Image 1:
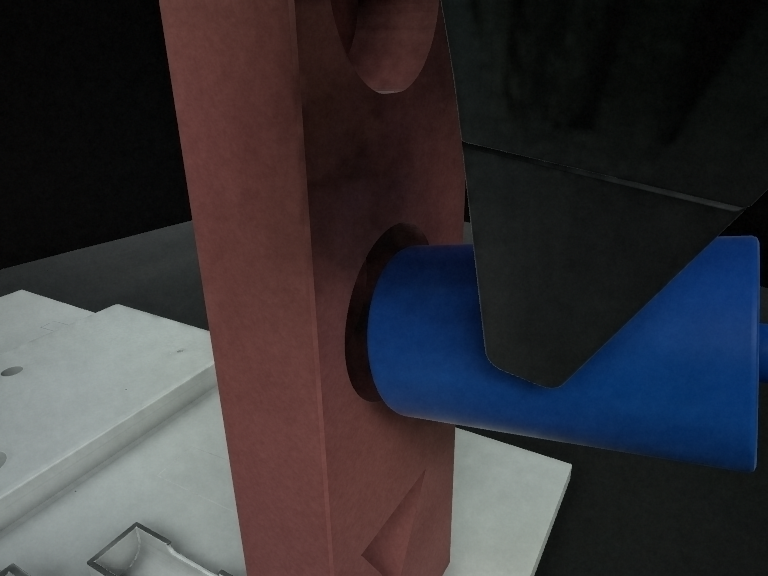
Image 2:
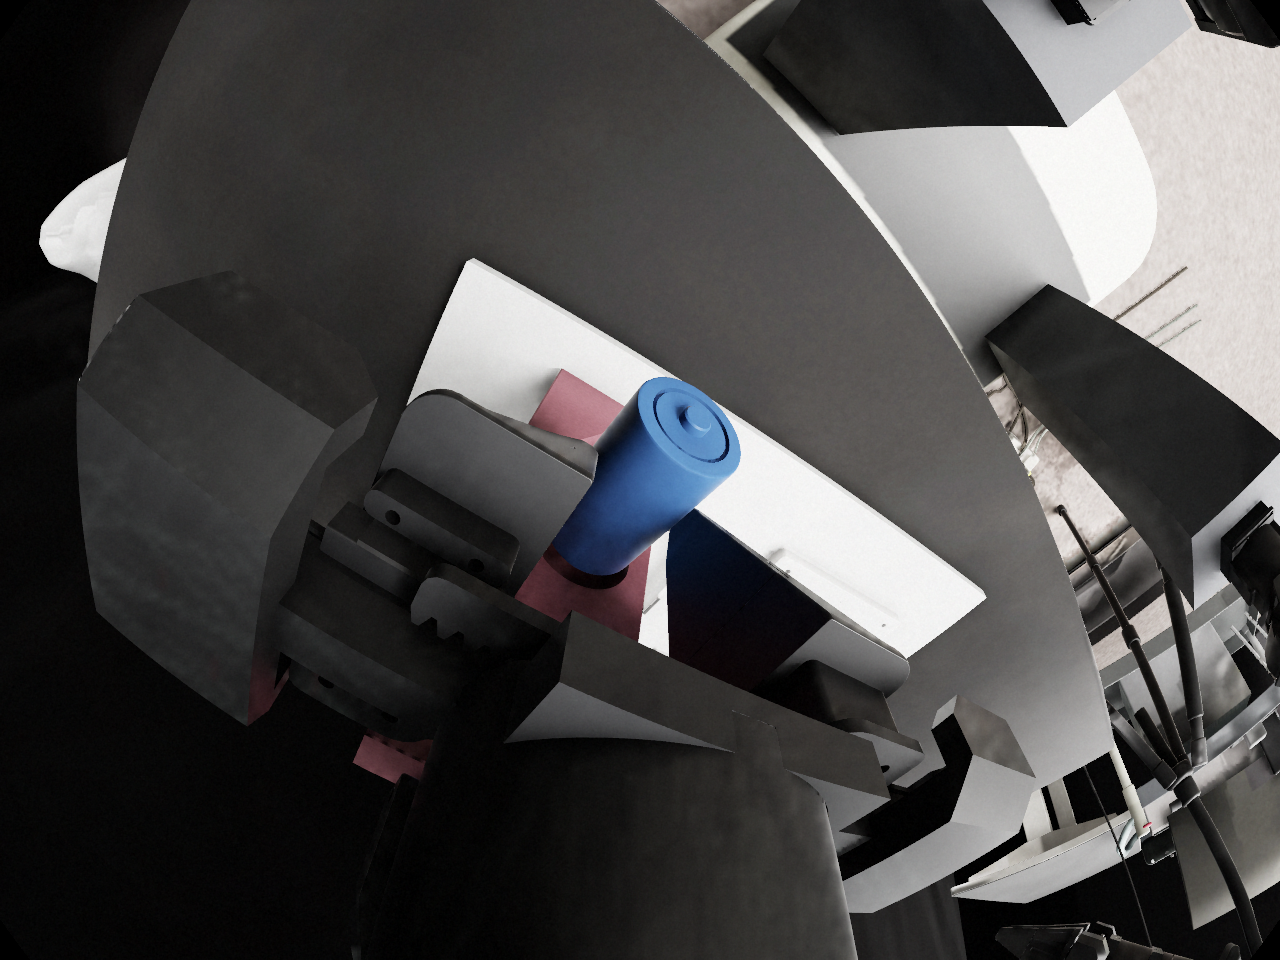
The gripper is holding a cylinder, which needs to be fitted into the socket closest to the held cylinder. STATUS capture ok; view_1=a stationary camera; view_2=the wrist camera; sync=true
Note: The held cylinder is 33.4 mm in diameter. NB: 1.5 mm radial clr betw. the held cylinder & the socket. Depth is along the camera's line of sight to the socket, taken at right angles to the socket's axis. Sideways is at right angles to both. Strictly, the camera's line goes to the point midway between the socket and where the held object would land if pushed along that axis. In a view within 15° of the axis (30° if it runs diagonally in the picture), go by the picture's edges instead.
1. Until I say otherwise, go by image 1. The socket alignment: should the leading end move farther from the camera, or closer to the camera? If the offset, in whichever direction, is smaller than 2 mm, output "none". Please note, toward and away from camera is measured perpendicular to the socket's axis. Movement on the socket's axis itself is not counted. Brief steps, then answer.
Image 1: leading end at [412, 330], socket at [394, 313]
Image 2: leading end at [590, 530], socket at [582, 543]
Let g be the gap along the axis, d the offset away from image 1's camera, and s the offset downward in image 1
s ≈ 2.5 mm
In image 1 it looks 4.1 mm out along the axis: 0.9 g + 0.44 d - 0.01 s = 4.1
In image 2 it looks -0.5 mm across the axis (right is positive): -0.97 d + 0.25 s = -0.5
Solving: g = 4.0 mm, d = 1.2 mm
=> none

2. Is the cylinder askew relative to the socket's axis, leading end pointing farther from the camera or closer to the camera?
Farther
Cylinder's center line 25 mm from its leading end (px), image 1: [534, 338]
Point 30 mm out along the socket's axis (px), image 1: [542, 347]
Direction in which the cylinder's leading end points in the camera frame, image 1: [-0.84, -0.02, 0.55]
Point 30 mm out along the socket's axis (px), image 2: [630, 482]
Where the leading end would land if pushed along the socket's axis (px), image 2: [584, 537]
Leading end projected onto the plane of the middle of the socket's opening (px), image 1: [394, 325]
